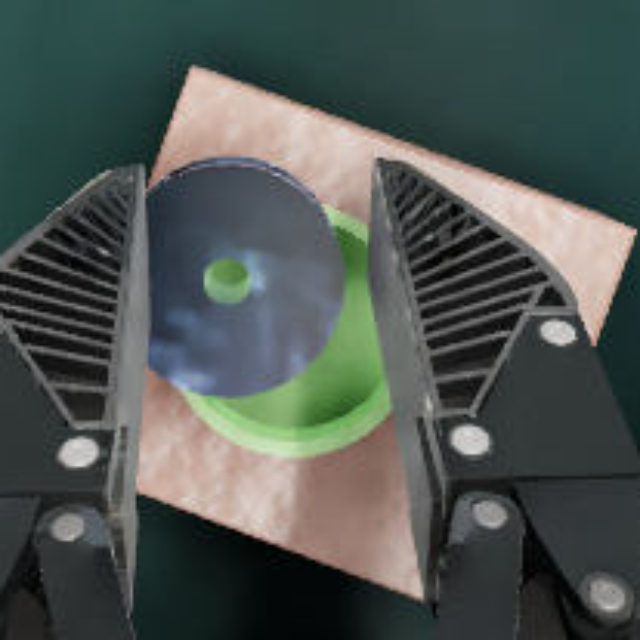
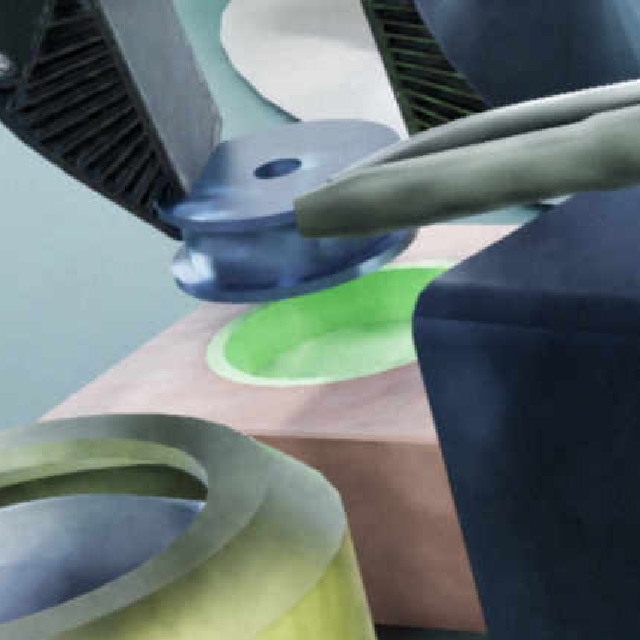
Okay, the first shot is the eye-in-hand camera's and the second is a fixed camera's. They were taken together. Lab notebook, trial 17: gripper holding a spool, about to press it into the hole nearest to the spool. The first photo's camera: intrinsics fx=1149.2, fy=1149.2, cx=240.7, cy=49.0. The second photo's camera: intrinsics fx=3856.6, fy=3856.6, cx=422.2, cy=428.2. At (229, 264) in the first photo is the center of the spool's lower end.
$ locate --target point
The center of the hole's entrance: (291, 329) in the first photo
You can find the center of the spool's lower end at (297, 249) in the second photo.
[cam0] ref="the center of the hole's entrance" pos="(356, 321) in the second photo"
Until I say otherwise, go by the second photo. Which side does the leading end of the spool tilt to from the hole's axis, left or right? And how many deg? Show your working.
Leading end at (297, 249)
10 mm back along its center line: (283, 192)
If it were straight, that would be at (282, 191)
The difference has a component of 0.3 px right
At about 6.25 px/mm, that's 0.3 / 6.25 = 0.0 mm
Its rear end leans asin(0.0 / 10) = 0° that way
=> 0 degrees
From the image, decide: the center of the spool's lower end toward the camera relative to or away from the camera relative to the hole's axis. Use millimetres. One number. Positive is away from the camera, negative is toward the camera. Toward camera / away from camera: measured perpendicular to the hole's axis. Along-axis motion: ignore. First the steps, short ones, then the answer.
The second photo: leading end at (297, 249), hole at (356, 321)
The first photo: leading end at (229, 264), hole at (291, 329)
Let g be the gap along the axis, d the offset away from the second photo's camera, and s the offset to the right in the second photo
s ≈ -6.5 mm
In the second photo it looks 13.6 mm out along the axis: 0.94 g + 0.34 d = 13.6
In the first photo it looks -11.8 mm out along the axis: 0.22 g - 0.93 d - 0.29 s = -11.8
Solving: g = 8.4 mm, d = 16.7 mm
=> 16.7
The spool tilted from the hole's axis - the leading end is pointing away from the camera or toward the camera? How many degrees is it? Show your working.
If it were straight, the spool would be seen about 71° from end-on
It's seen about 69° from end-on
Its rear end leans 71 - 69 = 2° toward the camera, so its leading end points away from the camera
=> Away, 2 degrees
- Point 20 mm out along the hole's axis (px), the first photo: (292, 354)
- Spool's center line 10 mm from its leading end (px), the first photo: (228, 276)
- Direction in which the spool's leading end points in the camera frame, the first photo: [0.02, -0.02, 1.00]
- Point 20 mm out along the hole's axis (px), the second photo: (328, 204)
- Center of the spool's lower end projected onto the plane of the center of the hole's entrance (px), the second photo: (309, 297)
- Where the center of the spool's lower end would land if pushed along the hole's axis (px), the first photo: (231, 257)
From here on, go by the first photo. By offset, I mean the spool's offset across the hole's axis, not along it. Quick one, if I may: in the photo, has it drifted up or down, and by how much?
Up, 13.7 mm
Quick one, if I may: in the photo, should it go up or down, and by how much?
Down, 13.7 mm
